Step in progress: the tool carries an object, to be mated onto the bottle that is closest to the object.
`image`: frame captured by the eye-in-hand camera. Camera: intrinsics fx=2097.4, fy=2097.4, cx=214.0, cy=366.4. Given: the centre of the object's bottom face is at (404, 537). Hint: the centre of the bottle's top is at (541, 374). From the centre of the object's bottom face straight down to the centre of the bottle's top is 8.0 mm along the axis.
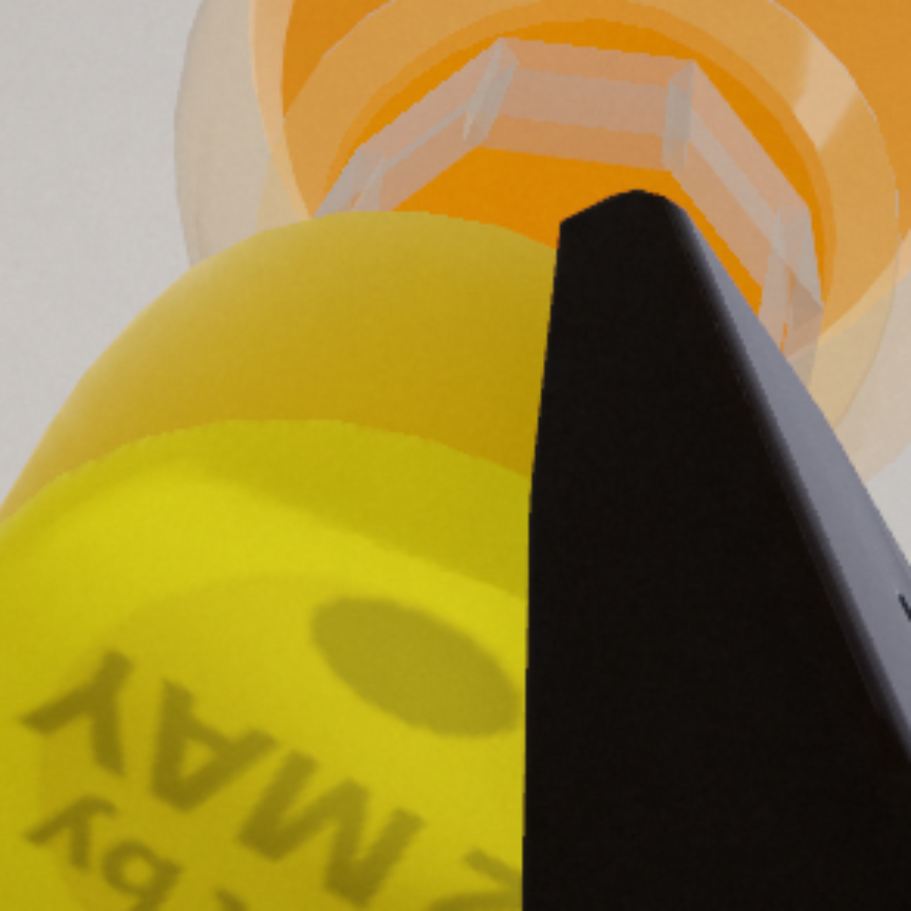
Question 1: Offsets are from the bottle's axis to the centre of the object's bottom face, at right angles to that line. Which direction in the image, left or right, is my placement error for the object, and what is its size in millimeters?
Left, 3.6 mm
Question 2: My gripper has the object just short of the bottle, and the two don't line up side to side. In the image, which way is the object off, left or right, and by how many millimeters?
Left, 3.6 mm
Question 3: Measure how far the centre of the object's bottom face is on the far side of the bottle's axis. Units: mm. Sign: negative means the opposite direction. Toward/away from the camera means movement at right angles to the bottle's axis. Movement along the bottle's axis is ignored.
+5.2
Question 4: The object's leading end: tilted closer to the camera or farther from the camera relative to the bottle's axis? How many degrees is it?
closer, 5°
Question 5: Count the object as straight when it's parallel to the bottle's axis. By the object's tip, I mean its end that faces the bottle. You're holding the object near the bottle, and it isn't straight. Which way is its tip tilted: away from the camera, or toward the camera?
toward
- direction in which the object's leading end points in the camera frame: [0.23, -0.41, 0.88]
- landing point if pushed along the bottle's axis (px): (429, 460)
